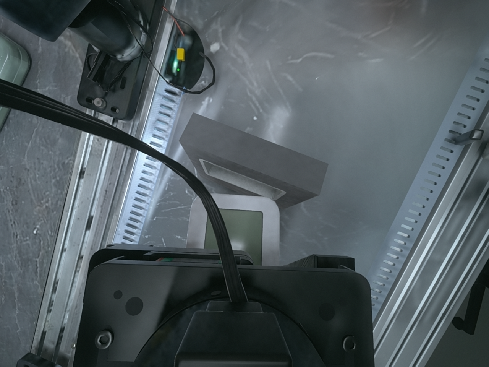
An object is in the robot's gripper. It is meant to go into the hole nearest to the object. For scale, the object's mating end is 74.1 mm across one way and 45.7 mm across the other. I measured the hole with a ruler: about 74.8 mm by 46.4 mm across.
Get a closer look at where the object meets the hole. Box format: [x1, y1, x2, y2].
[160, 130, 330, 300]
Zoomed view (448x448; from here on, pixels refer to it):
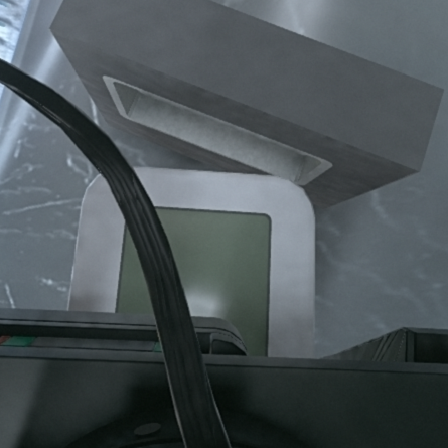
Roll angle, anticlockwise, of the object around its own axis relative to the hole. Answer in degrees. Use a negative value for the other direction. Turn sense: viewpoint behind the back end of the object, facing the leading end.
0
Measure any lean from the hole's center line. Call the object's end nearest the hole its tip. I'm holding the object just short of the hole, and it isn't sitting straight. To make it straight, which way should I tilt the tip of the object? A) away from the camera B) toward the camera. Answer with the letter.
B
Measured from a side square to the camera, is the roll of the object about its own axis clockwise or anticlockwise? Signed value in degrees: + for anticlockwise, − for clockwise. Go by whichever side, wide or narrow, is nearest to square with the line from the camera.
-1
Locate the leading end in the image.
(200, 183)
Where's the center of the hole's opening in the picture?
(213, 136)
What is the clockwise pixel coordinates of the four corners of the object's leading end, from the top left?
(108, 162), (294, 175), (272, 199), (124, 189)
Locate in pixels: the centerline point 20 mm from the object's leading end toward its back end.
(196, 239)
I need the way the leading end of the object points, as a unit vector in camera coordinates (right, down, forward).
[0.05, -0.96, 0.29]
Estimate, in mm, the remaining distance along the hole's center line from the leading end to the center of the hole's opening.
18.0 mm
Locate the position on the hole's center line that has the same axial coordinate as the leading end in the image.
(195, 181)
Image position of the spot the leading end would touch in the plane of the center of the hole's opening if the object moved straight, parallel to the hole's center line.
(218, 138)
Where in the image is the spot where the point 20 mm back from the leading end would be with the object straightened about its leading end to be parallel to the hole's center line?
(179, 235)
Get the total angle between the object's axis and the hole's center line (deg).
18
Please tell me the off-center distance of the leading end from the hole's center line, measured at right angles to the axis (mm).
1.9
